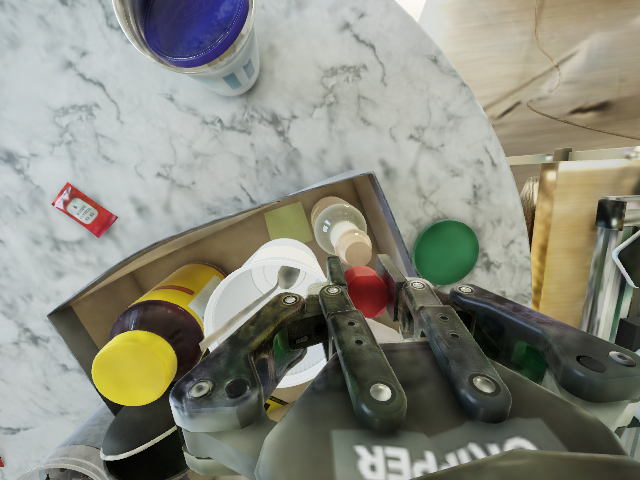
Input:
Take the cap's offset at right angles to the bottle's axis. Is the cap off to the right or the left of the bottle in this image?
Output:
The left

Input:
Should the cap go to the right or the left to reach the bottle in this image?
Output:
The right

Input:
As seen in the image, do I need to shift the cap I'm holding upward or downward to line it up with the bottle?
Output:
upward

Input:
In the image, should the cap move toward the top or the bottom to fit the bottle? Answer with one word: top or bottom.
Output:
top
